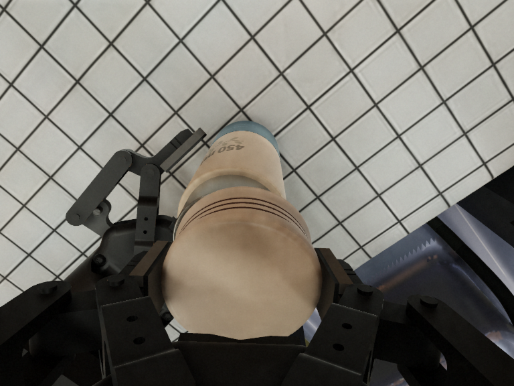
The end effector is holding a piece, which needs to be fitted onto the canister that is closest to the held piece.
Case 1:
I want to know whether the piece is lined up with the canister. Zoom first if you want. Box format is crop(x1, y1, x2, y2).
crop(80, 106, 360, 386)
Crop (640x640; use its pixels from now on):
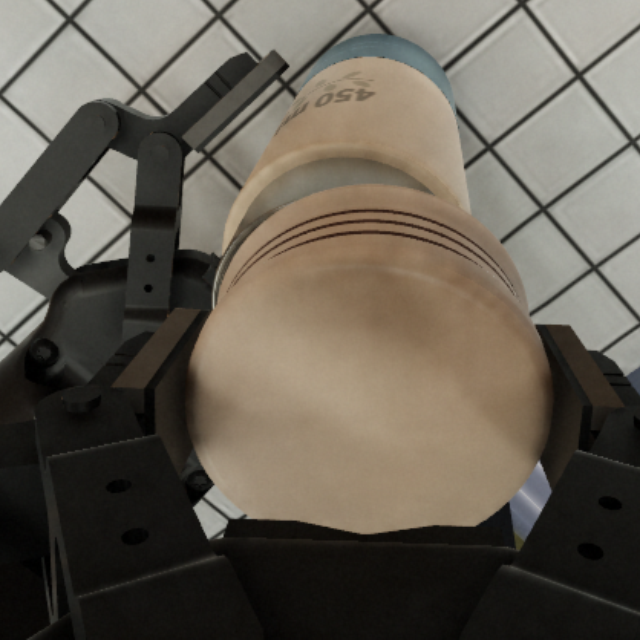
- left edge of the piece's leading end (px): (217, 307)
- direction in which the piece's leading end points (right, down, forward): [-0.02, -0.38, 0.92]
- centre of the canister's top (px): (339, 315)
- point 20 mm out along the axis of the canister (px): (329, 368)
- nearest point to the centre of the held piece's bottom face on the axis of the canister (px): (335, 335)
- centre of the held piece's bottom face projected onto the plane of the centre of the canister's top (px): (375, 306)

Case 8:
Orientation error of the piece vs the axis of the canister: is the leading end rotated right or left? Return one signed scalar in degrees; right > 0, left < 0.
-2

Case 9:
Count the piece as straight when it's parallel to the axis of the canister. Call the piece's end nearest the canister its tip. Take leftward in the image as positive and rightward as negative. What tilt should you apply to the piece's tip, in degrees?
-2°

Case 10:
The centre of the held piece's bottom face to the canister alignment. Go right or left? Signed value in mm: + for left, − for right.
7.6

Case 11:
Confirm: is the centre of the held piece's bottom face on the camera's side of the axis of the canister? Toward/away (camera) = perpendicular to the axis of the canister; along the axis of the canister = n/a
yes

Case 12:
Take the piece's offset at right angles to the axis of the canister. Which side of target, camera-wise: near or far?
Near.
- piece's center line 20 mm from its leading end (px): (371, 385)
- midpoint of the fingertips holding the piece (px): (371, 363)
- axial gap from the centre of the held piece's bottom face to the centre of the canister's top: 8.3 mm
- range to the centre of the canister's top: 17.1 cm
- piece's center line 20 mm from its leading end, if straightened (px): (367, 384)
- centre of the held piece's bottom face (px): (373, 326)
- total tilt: 2°
